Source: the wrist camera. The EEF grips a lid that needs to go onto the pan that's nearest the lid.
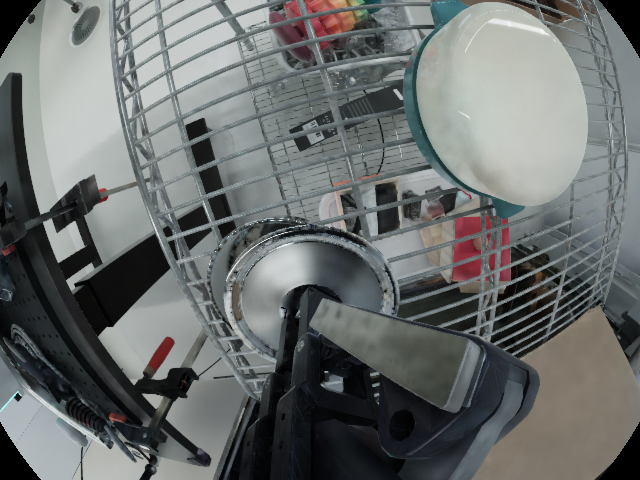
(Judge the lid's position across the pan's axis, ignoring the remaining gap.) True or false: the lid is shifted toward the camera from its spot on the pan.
True

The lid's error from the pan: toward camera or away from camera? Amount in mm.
Toward camera, 4.7 mm.

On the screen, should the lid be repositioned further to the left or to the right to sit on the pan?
It should be repositioned further to the left.

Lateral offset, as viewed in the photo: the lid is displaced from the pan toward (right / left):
Right
